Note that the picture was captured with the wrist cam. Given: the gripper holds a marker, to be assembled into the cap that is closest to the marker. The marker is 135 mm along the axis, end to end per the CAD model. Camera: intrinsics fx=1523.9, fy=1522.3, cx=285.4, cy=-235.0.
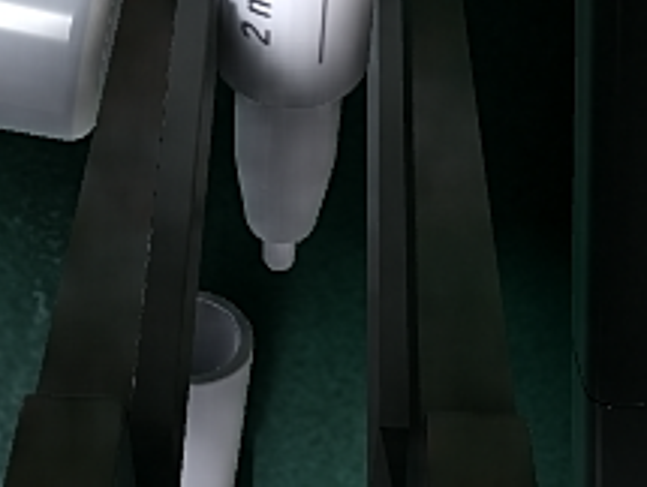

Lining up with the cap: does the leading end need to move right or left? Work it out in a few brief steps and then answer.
Leading end at (278,264), cap at (189,335)
Gap along the axis ≈ 16.2 mm
Pushed straight in, it lands at (263,378)
Its miss has a component of 78.7 px right
Scale that way ≈ 8.95 px/mm
Offset = 78.7 / 8.95 = 8.8 mm
So: left
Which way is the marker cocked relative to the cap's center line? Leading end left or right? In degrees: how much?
right, 3 degrees
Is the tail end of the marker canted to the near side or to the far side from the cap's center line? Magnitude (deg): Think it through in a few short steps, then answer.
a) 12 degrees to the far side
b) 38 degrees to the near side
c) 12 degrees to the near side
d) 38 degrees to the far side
Leading end at (278,264)
30 mm back along its center line: (290,68)
If it were straight, that would be at (309,27)
The difference has a component of 36.7 px to the near side
At about 5.98 px/mm, that's 36.7 / 5.98 = 6.1 mm
Its tail end leans asin(6.1 / 30) = 12° that way, so its leading end points to the far side
So: c
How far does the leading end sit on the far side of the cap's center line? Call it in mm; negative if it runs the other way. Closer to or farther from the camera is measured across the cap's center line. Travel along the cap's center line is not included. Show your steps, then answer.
Leading end at (278,264), cap at (189,335)
Gap along the axis ≈ 16.2 mm
Pushed straight in, it lands at (263,378)
Its miss has a component of 33.9 px to the near side
Scale that way ≈ 6.83 px/mm
Offset = 33.9 / 6.83 = 5.0 mm
So: -5.0
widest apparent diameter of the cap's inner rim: 99 px
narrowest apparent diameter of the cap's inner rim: 74 px
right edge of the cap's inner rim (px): (238,341)
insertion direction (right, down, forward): [-0.10, 0.91, 0.41]
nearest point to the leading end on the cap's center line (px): (200,223)
